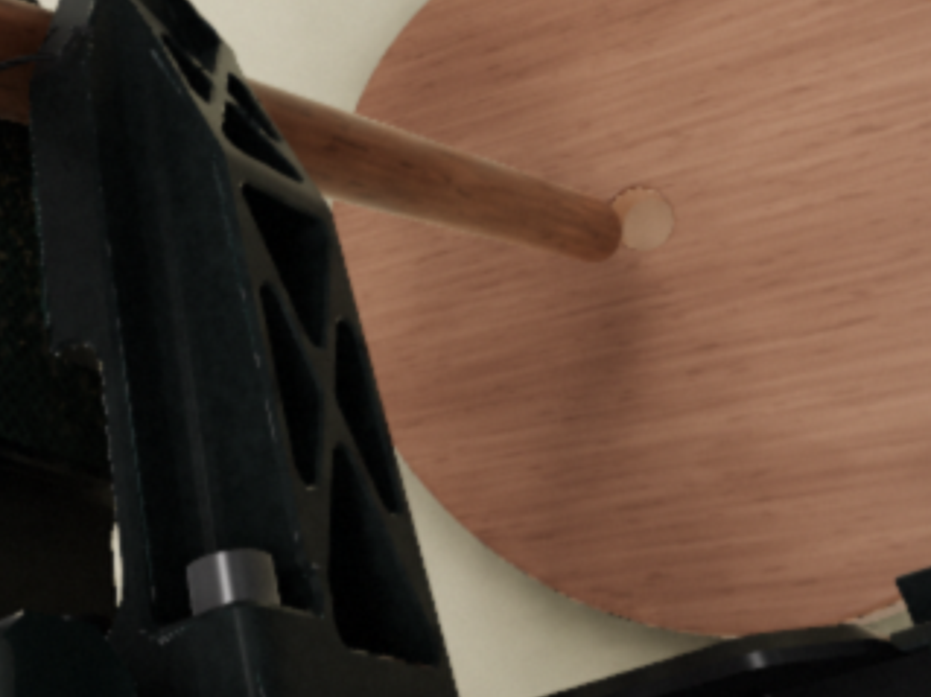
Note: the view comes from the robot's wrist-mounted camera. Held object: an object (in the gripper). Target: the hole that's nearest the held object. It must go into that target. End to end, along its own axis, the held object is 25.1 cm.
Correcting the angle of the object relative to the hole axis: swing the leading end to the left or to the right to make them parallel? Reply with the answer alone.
Left
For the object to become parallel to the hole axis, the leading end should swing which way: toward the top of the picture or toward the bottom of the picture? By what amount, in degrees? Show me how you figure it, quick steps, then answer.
Leading end at [590, 229]
50 mm back along its center line: [466, 193]
If it were straight, that would be at [482, 151]
The difference has a component of 36.3 px toward the bottom of the picture
At about 6.3 px/mm, that's 36.3 / 6.3 = 5.8 mm
Its tail end leans asin(5.8 / 50) = 7° that way, so its leading end points toward the top of the picture
=> 7 degrees down
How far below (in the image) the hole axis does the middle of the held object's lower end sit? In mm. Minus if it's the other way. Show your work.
Leading end at [590, 229], hole at [639, 217]
Gap along the axis ≈ 35.7 mm
Pushed straight in, it lands at [650, 272]
Its miss has a component of 55.8 px toward the bottom of the picture
Scale that way ≈ 5.09 px/mm
Offset = 55.8 / 5.09 = 11.0 mm
=> 11.0
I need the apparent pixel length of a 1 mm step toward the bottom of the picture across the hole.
5.0
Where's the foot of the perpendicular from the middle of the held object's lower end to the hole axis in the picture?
[580, 170]
